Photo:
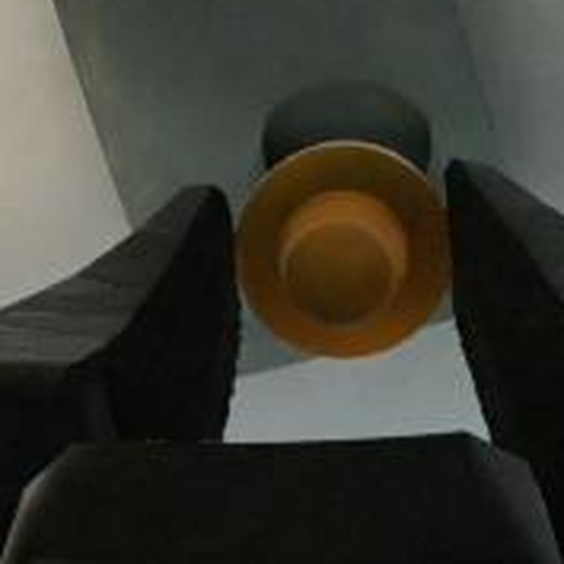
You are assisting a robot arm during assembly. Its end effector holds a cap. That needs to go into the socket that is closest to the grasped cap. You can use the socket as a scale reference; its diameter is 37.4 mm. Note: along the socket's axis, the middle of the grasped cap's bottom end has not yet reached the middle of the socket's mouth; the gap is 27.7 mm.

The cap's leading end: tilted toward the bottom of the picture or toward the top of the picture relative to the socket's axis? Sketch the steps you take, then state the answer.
Leading end at (346, 241)
30 mm back along its center line: (341, 263)
If it were straight, that would be at (345, 318)
The difference has a component of 52.3 px toward the top of the picture
At about 7.5 px/mm, that's 52.3 / 7.5 = 7.0 mm
Its rear end leans asin(7.0 / 30) = 13° that way, so its leading end points toward the bottom of the picture
=> Down

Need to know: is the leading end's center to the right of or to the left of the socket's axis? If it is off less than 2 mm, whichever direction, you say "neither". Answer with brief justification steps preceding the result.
Leading end at (346, 241), socket at (346, 176)
Gap along the axis ≈ 27.7 mm
Pushed straight in, it lands at (346, 194)
Its miss has a component of 0.6 px right
Scale that way ≈ 5.33 px/mm
Offset = 0.6 / 5.33 = 0.1 mm
=> neither

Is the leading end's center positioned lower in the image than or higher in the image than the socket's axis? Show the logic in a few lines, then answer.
Leading end at (346, 241), socket at (346, 176)
Gap along the axis ≈ 27.7 mm
Pushed straight in, it lands at (346, 194)
Its miss has a component of 17.7 px toward the bottom of the picture
Scale that way ≈ 5.11 px/mm
Offset = 17.7 / 5.11 = 3.5 mm
=> Lower

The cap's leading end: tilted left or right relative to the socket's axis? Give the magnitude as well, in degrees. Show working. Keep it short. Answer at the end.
Leading end at (346, 241)
30 mm back along its center line: (341, 263)
If it were straight, that would be at (345, 318)
The difference has a component of 3.9 px left
At about 8.26 px/mm, that's 3.9 / 8.26 = 0.5 mm
Its rear end leans asin(0.5 / 30) = 1° that way, so its leading end points right
=> Right, 1°

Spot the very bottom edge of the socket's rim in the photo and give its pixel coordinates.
(345, 269)

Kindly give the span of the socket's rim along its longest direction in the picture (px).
199 px

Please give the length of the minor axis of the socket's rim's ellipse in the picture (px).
190 px
